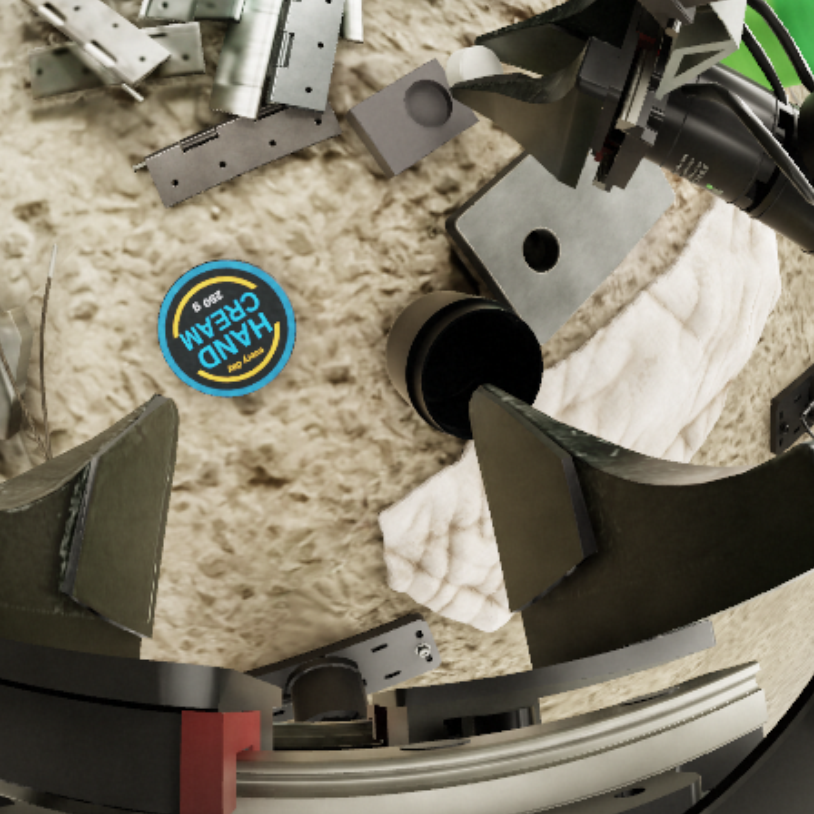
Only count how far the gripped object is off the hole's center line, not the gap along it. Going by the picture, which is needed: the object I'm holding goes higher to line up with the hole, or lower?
lower

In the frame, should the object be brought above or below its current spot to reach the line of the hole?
Below

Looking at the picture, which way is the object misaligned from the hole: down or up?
Up

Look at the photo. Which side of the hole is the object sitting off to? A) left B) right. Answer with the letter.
B

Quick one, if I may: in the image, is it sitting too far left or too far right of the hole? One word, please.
right

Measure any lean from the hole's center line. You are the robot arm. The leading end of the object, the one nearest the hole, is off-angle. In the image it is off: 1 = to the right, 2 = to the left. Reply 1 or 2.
2

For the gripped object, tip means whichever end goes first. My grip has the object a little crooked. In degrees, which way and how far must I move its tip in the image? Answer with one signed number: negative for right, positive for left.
-14.0°

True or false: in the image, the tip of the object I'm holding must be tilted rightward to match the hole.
True
